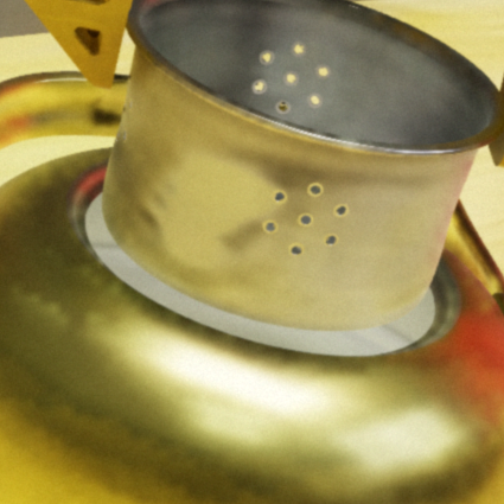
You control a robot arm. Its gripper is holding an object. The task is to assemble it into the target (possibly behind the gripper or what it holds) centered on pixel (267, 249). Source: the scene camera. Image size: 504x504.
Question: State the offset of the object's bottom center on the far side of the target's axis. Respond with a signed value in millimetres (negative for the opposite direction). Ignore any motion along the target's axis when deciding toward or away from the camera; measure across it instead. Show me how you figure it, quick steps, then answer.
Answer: Bottom at x=260, y=257, target at x=267, y=249
Gap along the axis ≈ 1.7 mm
Pushed straight in, it lands at x=258, y=264
Its miss has a component of 17.1 px to the near side
Scale that way ≈ 2.22 px/mm
Offset = 17.1 / 2.22 = 7.7 mm
Answer: -7.7
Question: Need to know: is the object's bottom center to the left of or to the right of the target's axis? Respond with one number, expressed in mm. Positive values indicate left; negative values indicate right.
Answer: 0.8
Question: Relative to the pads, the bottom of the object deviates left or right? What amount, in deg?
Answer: left, 1 degree
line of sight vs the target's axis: 65 degrees
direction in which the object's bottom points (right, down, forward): [-0.26, 0.86, 0.43]
